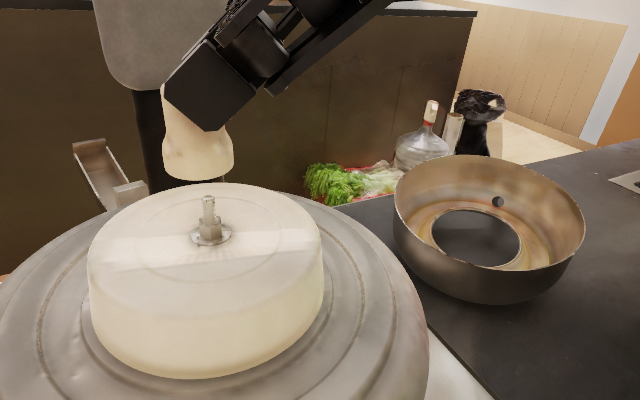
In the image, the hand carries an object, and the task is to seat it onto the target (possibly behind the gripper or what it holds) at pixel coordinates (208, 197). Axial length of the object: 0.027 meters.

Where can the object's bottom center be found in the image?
[200, 165]
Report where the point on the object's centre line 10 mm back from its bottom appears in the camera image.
[197, 137]
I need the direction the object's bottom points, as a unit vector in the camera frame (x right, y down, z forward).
[-0.06, 0.86, 0.51]
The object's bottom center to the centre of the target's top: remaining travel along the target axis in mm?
14.2 mm
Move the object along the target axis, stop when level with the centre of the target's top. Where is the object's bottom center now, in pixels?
[203, 201]
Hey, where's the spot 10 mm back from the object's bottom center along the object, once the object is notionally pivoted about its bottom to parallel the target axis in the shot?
[197, 137]
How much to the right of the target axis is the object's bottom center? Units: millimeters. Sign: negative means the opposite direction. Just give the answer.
-1.7
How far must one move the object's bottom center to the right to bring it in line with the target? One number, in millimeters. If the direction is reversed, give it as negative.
1.7
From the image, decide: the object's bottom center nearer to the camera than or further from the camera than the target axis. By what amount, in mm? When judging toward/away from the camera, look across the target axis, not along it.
2.8 mm nearer
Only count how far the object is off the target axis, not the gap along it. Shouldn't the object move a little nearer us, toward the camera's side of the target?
No
